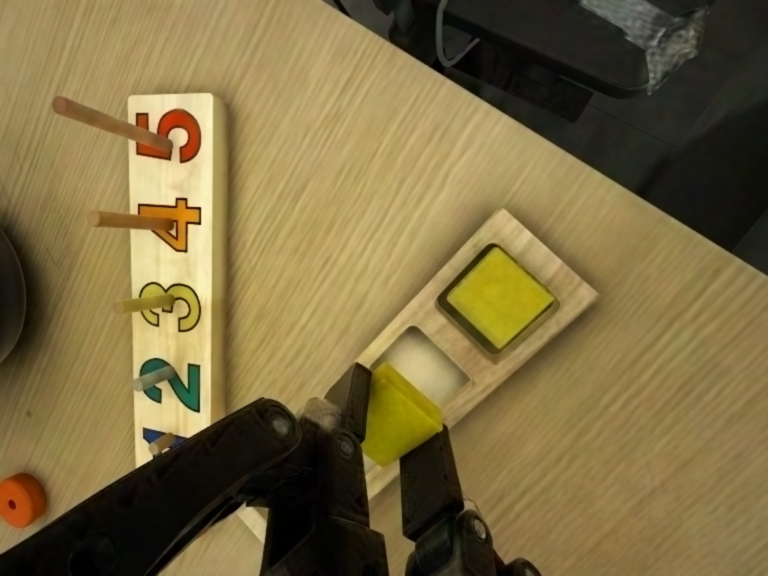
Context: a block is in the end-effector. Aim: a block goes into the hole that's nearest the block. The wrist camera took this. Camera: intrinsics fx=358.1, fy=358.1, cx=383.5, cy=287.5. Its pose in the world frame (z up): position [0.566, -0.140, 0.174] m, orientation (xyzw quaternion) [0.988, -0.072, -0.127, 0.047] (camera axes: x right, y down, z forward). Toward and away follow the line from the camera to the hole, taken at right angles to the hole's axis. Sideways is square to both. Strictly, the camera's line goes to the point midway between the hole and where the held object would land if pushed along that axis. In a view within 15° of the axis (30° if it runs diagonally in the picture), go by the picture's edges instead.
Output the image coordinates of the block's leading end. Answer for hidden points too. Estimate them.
[385, 406]

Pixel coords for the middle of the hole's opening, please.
[415, 380]

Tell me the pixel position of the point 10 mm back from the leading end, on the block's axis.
[383, 425]

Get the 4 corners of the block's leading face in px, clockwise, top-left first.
[329, 403], [385, 359], [442, 409], [384, 447]

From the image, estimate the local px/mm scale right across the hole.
2.2

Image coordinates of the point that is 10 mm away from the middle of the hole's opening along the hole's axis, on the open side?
[411, 388]

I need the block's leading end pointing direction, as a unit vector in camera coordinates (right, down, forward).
[0.06, -0.41, 0.91]

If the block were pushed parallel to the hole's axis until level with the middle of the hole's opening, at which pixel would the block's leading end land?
[399, 380]

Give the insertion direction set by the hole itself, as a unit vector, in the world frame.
[0.00, 0.00, -1.00]

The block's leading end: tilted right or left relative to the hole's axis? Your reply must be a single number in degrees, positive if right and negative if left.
-17

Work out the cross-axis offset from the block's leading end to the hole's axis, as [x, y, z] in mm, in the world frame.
[7.3, -0.5, 0.0]

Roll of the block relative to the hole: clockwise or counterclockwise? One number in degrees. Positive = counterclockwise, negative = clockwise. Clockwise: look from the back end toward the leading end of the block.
-6

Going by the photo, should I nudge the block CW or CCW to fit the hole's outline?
Nudge it 6° CCW.

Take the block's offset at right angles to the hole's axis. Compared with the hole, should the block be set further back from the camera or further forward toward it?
Further forward

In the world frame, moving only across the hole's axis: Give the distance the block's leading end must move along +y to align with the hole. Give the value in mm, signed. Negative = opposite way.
-1

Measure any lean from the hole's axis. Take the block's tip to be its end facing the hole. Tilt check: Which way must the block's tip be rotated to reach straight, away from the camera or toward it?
The tip must be rotated 12° away from the camera.

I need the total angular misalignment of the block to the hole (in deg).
21°
